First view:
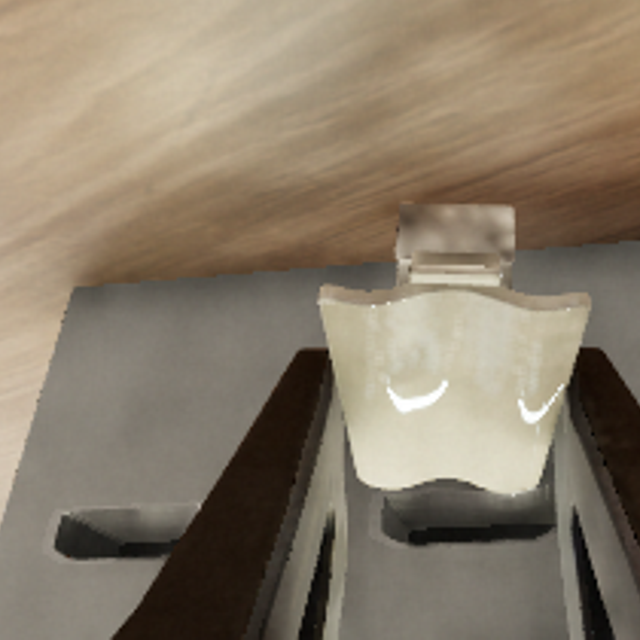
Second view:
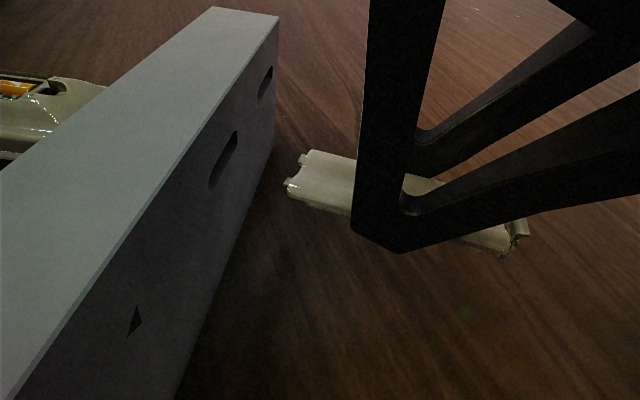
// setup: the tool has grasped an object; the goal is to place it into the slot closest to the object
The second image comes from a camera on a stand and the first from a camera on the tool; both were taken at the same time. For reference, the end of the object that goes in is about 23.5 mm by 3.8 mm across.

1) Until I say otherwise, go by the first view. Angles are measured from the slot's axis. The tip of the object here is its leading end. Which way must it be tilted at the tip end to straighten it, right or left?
right

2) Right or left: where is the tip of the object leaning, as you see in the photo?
left

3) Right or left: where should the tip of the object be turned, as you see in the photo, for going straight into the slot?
right

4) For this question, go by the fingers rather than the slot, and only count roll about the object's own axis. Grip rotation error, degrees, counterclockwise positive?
-2.0°

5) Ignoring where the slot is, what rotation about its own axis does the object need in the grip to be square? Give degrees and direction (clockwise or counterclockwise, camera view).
2.0° counterclockwise

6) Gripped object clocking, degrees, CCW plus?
-2.0°

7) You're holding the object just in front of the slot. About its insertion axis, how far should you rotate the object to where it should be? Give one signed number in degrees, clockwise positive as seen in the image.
-2.1°

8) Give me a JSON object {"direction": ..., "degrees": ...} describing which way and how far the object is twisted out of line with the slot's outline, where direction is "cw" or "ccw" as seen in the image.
{"direction": "cw", "degrees": 2.1}

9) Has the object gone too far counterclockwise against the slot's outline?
No
